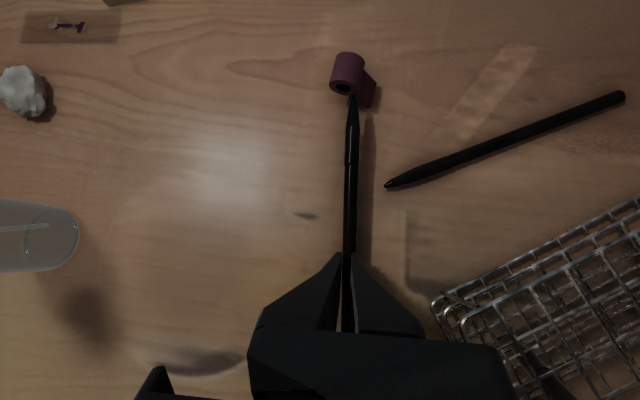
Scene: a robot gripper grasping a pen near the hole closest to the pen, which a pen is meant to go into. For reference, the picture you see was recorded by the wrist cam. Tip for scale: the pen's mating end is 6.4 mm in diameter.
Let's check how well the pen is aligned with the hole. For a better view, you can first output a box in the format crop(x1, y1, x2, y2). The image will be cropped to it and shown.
crop(300, 60, 400, 160)
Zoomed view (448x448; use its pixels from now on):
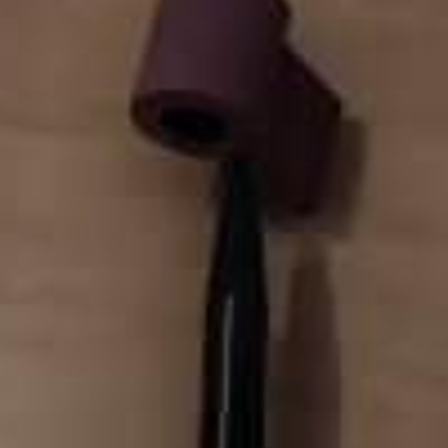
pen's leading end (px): [240, 155]
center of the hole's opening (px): [194, 126]
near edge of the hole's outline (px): [198, 108]
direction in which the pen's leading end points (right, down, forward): [0.03, -0.99, 0.11]
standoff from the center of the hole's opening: 2 mm
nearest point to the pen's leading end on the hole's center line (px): [190, 141]
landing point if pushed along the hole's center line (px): [244, 140]

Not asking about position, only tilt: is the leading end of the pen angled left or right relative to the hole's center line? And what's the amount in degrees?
12° left

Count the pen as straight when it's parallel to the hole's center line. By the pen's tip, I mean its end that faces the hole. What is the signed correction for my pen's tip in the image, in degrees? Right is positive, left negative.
12°

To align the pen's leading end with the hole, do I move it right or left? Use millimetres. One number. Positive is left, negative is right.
7
